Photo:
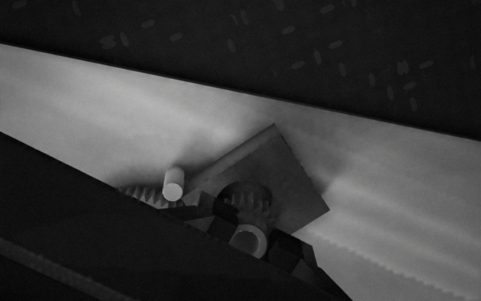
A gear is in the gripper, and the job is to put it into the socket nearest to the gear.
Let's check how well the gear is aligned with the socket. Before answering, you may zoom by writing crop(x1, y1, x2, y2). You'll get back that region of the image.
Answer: crop(200, 140, 320, 260)
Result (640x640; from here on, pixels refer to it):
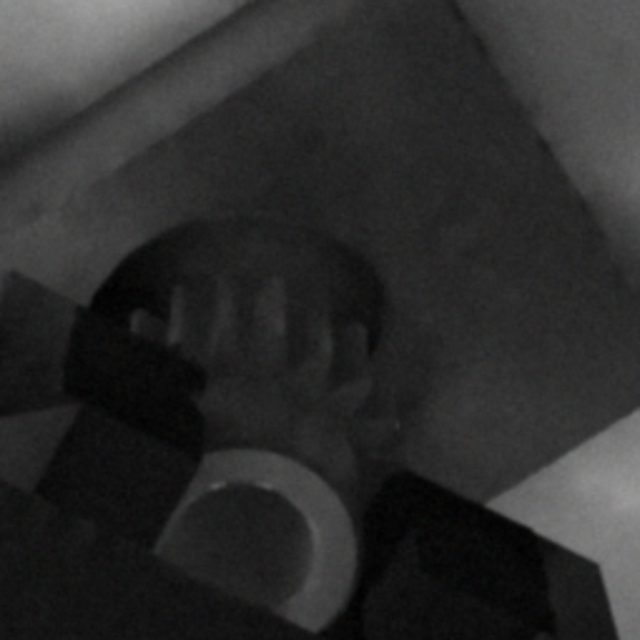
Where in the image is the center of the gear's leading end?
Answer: (242,422)
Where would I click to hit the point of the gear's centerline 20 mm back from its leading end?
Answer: (241,550)
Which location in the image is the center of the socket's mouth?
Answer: (240,369)
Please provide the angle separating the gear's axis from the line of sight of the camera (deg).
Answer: 24°
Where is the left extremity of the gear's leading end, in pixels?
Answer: (88,451)
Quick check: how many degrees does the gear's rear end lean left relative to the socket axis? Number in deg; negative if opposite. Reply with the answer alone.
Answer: 5
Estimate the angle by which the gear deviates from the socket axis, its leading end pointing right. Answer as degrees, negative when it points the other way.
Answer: 5
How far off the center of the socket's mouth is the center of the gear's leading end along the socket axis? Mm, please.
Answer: 2.8 mm
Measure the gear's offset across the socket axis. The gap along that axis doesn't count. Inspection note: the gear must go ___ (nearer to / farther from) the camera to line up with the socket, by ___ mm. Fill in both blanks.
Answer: Nearer to, 2.8 mm
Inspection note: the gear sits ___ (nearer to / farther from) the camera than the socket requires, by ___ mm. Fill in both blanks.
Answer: Farther from, 2.8 mm
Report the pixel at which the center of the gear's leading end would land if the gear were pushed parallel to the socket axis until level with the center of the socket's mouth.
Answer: (238,406)
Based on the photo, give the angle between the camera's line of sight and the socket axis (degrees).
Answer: 24°
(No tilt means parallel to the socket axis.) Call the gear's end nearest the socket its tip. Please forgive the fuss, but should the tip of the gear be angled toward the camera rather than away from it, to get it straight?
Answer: Yes
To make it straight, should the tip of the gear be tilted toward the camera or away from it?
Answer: The tip should be tilted 2° toward the camera.
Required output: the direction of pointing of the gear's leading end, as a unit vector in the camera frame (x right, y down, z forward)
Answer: [0.01, -0.28, 0.96]
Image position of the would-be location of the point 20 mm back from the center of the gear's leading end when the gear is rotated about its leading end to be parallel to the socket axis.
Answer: (271,554)
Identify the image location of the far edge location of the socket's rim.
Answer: (273,517)
